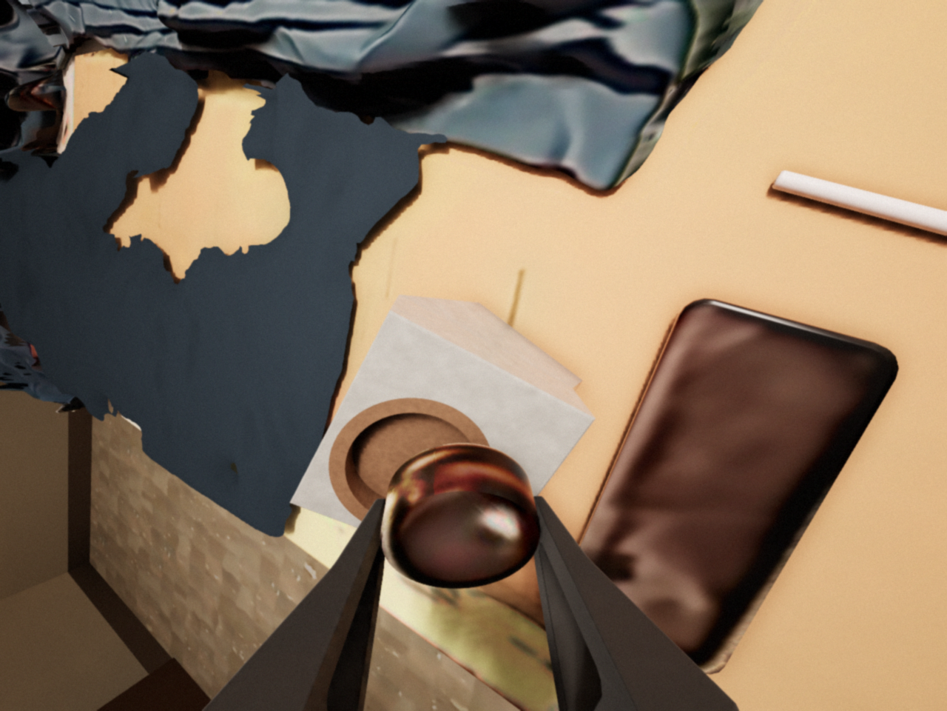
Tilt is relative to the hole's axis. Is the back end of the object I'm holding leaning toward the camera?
No.
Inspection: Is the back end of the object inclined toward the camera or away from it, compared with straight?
The back end is inclined 10° away from the camera.
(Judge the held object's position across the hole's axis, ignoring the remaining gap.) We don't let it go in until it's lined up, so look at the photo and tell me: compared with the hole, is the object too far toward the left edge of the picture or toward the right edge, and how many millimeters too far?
Toward the right edge, 19 mm
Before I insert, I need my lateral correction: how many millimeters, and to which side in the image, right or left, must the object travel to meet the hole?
19 mm, left
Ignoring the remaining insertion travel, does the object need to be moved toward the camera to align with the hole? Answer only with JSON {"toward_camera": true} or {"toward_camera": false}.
{"toward_camera": false}
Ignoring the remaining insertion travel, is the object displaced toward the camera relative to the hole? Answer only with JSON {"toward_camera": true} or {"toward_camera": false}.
{"toward_camera": true}
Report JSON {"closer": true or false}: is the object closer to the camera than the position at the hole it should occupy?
{"closer": true}
